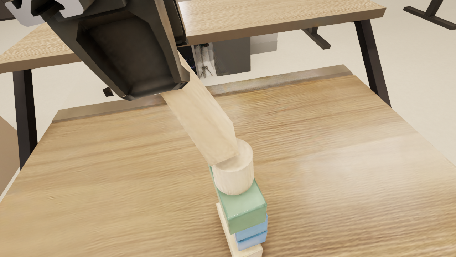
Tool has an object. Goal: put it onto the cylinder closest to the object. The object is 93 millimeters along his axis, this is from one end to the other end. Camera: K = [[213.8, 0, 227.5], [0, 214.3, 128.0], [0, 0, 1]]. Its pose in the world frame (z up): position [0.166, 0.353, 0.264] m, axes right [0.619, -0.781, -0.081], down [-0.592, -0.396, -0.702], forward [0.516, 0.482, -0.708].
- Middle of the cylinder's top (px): (231, 153)
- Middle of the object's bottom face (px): (221, 144)
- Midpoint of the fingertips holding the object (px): (161, 68)
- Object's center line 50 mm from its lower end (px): (180, 89)
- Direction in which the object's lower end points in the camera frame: [0.39, 0.61, 0.69]
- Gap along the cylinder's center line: 7.3 mm
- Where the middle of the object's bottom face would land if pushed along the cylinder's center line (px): (222, 151)
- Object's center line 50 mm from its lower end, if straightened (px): (211, 79)
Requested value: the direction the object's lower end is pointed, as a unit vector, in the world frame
[0.24, -0.21, -0.95]
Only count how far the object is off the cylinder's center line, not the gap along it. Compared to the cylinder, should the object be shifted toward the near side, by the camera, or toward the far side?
Toward the near side, 2.2 mm.
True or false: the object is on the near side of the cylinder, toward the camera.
False
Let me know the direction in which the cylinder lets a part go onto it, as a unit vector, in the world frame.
[0.00, 0.00, -1.00]
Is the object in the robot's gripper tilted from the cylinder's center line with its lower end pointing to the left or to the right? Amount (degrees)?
Right, 19 deg
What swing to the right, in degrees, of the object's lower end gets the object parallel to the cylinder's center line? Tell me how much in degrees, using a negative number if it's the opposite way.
-19
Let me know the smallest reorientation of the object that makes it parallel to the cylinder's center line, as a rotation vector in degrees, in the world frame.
[12, 14, 0]
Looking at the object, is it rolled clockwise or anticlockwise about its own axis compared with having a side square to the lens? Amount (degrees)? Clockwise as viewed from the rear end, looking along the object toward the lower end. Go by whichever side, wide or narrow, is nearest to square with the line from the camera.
Clockwise, 22 deg
